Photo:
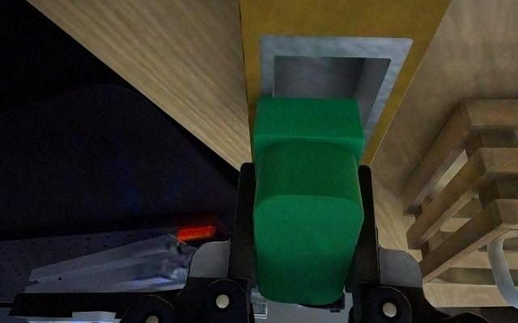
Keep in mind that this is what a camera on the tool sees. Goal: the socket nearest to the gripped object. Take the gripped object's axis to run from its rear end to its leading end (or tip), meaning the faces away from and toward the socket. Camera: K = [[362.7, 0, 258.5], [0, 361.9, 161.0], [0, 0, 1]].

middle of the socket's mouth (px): [318, 124]
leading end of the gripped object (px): [302, 167]
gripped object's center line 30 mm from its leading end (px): [302, 235]
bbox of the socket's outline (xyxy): [271, 55, 392, 169]
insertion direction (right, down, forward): [0.06, -0.87, 0.49]
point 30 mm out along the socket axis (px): [320, 201]
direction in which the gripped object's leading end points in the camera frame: [0.08, -0.71, 0.70]
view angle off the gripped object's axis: 45.8°
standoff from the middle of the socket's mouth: 11 mm
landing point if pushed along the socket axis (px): [302, 143]
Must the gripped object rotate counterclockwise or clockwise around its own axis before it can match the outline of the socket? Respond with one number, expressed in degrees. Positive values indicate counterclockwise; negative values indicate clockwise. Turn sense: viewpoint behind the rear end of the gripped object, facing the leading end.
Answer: -1.4
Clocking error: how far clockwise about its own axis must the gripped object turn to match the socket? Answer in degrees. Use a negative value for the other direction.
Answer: +1.4
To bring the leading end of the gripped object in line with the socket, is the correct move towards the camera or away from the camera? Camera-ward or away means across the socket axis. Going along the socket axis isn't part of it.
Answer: towards
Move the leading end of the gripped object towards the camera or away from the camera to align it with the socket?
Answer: towards
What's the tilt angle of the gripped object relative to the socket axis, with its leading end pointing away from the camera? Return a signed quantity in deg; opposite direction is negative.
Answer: +15.4
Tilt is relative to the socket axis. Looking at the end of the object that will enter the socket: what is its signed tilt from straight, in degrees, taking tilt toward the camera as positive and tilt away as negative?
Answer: -15.4°
